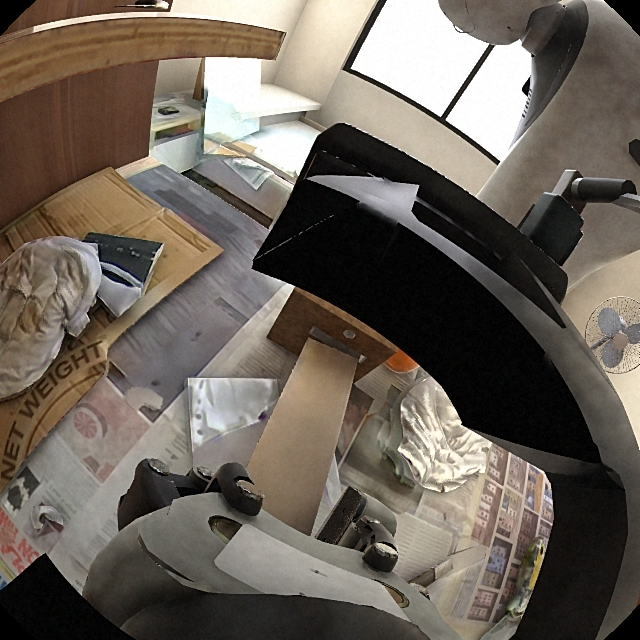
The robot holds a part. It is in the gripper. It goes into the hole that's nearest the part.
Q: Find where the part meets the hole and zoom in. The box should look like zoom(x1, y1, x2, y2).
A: zoom(180, 320, 430, 570)
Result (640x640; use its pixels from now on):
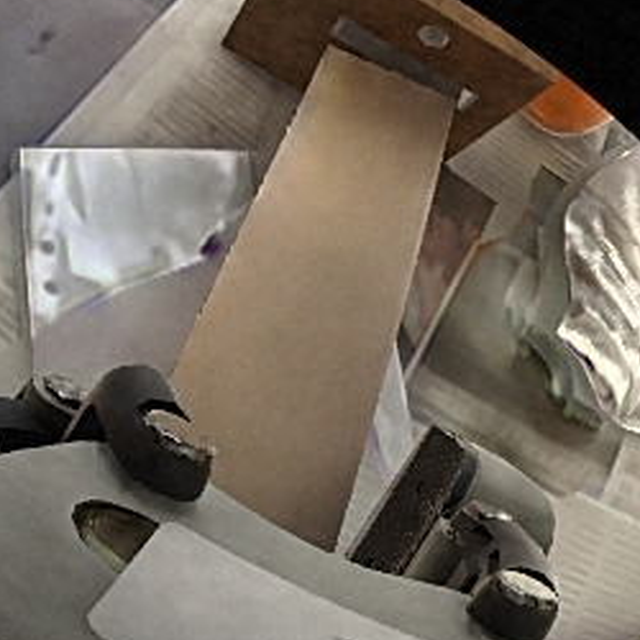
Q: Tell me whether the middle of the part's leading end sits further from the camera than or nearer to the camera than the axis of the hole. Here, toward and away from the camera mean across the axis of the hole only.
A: Nearer
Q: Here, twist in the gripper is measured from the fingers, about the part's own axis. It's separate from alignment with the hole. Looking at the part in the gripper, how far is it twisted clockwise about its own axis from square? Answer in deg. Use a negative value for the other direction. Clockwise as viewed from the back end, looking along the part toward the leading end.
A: -2
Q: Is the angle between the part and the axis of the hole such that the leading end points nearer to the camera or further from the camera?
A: Further
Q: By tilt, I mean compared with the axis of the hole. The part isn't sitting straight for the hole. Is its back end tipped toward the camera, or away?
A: Toward
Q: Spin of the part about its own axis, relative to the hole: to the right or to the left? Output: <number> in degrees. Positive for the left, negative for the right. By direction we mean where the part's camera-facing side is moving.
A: 9
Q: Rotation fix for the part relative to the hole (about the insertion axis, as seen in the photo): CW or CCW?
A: CW
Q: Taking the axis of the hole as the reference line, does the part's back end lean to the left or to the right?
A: Right
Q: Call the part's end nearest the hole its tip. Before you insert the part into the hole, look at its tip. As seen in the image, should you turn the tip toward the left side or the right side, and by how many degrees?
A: The right side, 2 degrees
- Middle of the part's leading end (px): (390, 77)
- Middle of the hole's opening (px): (404, 65)
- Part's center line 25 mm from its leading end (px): (372, 129)
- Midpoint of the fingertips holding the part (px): (258, 463)
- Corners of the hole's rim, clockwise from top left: (347, 19), (473, 94), (457, 108), (334, 35)
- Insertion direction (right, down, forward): [0.32, -0.69, 0.65]
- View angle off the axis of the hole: 53 degrees
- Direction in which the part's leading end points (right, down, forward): [0.24, -0.54, 0.81]
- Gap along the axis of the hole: 8.8 mm
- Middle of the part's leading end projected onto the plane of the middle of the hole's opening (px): (398, 57)
